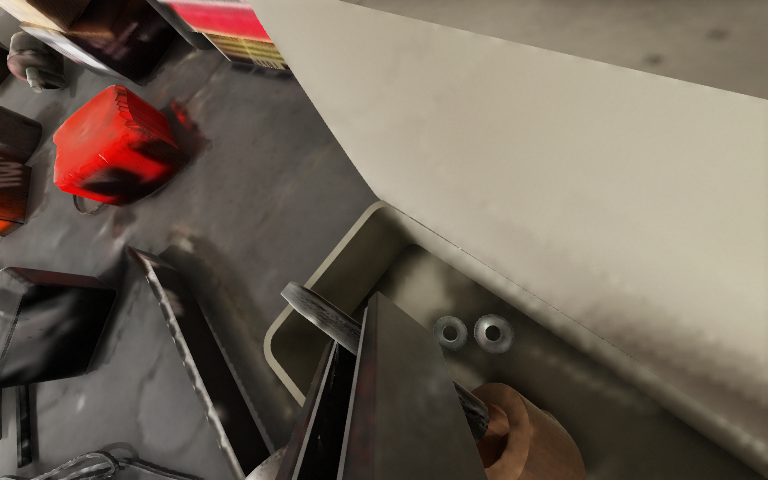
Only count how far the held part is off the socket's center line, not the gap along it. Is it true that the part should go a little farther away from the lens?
No
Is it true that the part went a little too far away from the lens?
Yes
